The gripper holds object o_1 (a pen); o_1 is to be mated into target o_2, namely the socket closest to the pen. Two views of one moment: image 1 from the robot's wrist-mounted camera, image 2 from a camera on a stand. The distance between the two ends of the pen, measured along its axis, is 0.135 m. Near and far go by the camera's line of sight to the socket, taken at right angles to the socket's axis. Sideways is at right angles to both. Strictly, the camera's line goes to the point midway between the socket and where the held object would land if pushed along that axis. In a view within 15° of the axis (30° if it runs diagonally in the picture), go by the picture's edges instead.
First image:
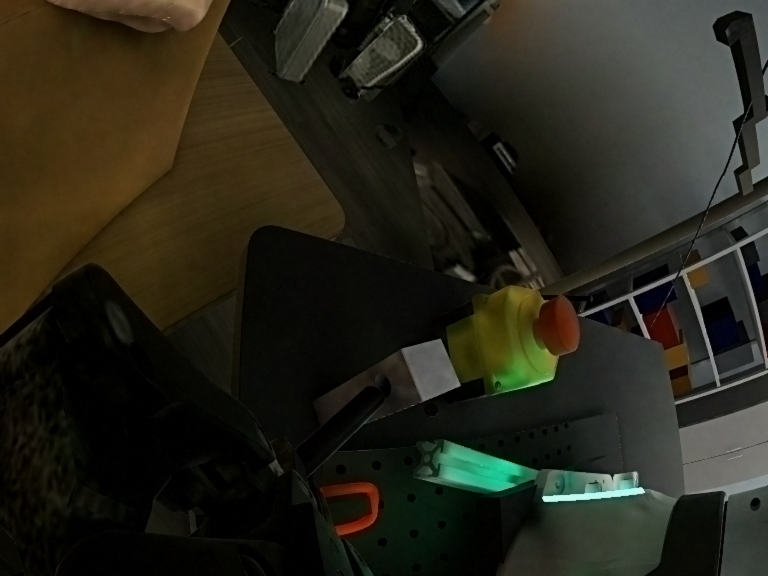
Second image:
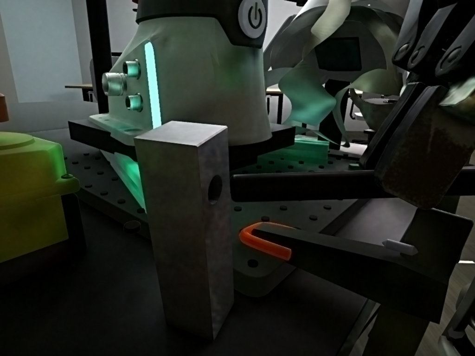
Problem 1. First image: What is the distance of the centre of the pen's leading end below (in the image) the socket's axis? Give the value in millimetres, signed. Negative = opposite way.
3
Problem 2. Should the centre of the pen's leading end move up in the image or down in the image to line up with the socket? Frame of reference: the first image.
up
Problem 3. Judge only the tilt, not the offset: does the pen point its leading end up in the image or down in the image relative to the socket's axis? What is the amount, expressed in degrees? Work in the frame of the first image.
up, 21 deg
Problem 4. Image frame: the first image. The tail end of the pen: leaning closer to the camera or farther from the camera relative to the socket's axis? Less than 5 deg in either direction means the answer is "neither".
neither
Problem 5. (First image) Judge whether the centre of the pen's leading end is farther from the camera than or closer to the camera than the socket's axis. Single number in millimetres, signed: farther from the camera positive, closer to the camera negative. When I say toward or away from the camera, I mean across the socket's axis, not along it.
0
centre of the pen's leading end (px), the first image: (376, 393)
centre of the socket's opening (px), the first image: (382, 386)
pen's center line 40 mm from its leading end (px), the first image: (316, 450)
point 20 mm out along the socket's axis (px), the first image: (346, 397)
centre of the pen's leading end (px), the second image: (230, 188)
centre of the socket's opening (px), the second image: (215, 189)
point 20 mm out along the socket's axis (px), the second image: (265, 198)
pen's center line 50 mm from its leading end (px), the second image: (364, 183)
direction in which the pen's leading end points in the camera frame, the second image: [-1.00, 0.04, 0.05]
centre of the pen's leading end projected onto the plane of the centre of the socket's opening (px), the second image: (218, 186)
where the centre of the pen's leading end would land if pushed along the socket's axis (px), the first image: (384, 391)
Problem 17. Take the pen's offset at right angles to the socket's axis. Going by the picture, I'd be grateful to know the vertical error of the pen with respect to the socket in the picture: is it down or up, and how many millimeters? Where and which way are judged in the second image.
Up, 1 mm
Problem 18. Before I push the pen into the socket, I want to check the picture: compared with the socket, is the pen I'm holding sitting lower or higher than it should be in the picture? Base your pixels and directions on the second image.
higher
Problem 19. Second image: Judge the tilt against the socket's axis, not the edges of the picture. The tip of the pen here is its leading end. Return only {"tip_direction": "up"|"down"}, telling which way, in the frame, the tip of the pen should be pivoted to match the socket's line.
{"tip_direction": "up"}
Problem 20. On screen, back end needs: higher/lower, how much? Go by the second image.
Lower, 12°
